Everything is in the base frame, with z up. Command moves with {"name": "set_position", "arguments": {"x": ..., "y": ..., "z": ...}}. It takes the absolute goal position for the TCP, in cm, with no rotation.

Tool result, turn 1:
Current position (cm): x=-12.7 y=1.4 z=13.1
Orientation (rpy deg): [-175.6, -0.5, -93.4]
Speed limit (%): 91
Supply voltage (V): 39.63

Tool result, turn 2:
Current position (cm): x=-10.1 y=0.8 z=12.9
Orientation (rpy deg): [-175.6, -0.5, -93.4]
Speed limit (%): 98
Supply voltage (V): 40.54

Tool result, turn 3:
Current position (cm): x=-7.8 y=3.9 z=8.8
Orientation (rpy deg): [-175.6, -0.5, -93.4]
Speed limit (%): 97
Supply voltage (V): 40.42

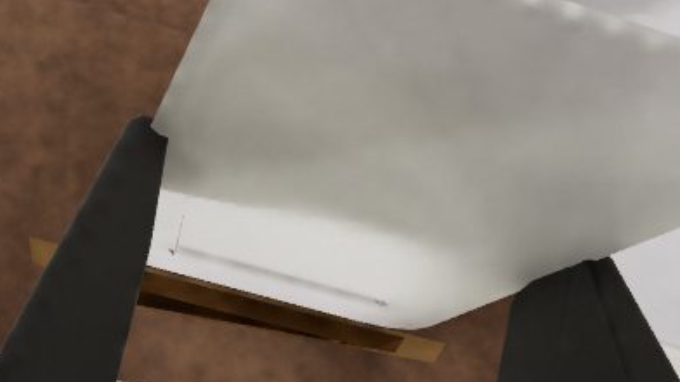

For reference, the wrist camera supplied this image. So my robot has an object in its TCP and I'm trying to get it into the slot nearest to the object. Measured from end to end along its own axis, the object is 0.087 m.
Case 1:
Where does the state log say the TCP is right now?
x=-7.8 y=3.9 z=8.8
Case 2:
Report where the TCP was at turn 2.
x=-10.1 y=0.8 z=12.9
